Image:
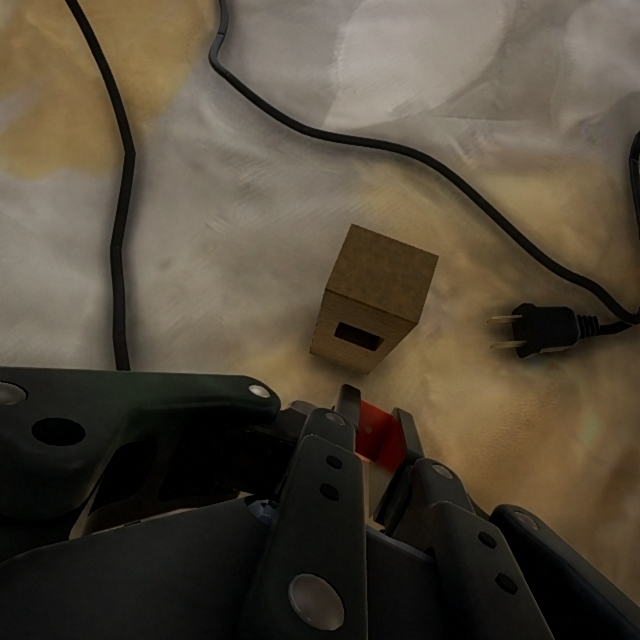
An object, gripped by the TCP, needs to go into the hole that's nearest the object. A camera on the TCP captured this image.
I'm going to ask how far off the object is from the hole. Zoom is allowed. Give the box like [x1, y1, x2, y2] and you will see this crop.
[270, 260, 490, 480]
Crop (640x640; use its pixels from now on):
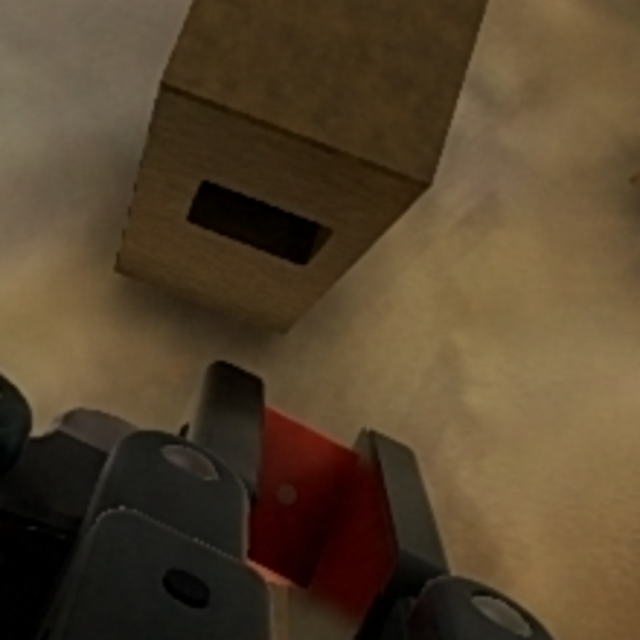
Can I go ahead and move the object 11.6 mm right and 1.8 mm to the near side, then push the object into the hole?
No. That move goes the wrong way. Tilt the object's back end 4° right, pivoting on its leading end. Roll it 11° counterclockwise, as seen from its back end. Move the object 11.6 mm left and 1.8 mm to the near side. Then push it straight in.
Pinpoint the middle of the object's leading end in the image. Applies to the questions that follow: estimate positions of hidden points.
(286, 429)
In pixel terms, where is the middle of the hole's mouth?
(256, 225)
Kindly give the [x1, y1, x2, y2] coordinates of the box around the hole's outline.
[184, 178, 336, 267]
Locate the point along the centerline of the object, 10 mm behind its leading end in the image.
(254, 508)
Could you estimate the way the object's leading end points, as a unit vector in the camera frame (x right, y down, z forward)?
[0.42, -0.85, 0.34]
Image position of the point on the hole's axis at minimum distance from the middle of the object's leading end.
(195, 392)
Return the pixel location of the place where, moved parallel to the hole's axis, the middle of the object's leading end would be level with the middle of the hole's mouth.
(342, 260)
